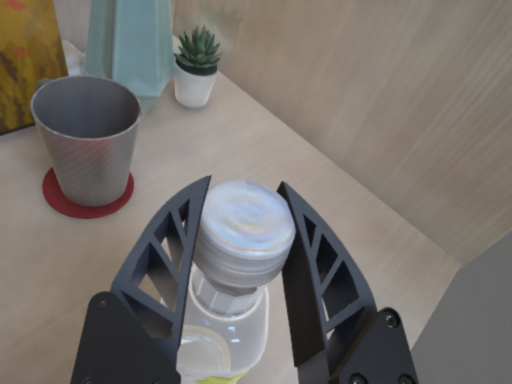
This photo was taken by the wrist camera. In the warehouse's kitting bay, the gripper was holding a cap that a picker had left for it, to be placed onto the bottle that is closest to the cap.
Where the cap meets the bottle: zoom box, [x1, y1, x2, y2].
[130, 164, 350, 384]
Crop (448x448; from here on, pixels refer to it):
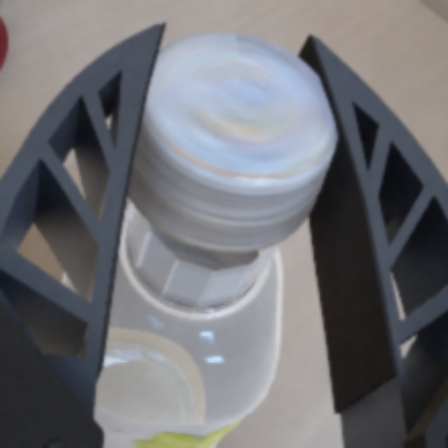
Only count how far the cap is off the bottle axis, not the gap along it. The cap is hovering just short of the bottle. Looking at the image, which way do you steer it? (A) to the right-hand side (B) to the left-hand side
A
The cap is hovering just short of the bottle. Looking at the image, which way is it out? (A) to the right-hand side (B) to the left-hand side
B
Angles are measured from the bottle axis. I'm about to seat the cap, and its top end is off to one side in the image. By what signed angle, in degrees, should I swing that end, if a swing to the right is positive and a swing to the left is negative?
2°
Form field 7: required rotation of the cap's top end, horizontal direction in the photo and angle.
Right, 2°
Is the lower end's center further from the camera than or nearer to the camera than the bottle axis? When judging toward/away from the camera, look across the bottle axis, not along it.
nearer
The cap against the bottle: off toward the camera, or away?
toward the camera
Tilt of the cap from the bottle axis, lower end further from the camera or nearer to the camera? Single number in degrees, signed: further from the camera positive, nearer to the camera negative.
-5
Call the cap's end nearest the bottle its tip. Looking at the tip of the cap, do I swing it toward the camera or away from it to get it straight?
Away
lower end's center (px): (218, 166)
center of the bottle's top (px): (213, 205)
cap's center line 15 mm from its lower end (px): (235, 118)
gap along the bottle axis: 24.4 mm
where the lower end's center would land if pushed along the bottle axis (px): (194, 224)
